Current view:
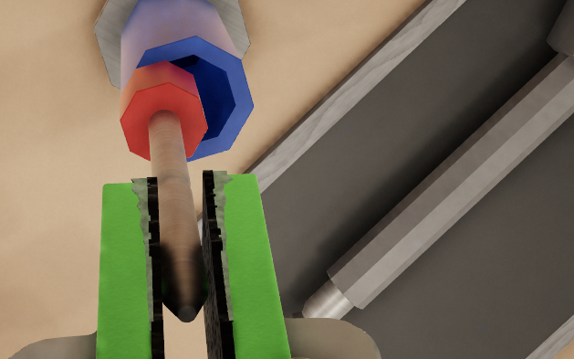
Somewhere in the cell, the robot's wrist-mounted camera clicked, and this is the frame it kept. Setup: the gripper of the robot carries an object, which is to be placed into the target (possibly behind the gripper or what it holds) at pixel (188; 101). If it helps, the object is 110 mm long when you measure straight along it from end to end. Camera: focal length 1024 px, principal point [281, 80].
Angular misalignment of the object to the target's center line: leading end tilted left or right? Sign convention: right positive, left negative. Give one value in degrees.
0
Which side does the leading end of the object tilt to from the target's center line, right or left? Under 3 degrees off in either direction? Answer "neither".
neither
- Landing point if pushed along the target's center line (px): [160, 98]
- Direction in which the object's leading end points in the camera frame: [-0.14, -0.25, 0.96]
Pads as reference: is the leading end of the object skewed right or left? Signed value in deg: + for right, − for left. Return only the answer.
-1
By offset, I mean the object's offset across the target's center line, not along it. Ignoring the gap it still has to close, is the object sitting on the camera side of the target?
Yes
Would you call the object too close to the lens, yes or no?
Yes
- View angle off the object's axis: 16 degrees
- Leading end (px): [161, 99]
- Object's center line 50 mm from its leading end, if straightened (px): [170, 166]
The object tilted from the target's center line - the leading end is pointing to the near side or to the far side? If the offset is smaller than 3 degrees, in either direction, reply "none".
none
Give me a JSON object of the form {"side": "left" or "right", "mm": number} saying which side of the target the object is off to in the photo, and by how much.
{"side": "left", "mm": 6.3}
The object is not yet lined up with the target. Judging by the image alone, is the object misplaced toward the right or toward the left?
Toward the left
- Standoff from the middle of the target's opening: 1.0 mm
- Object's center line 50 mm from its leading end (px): [169, 168]
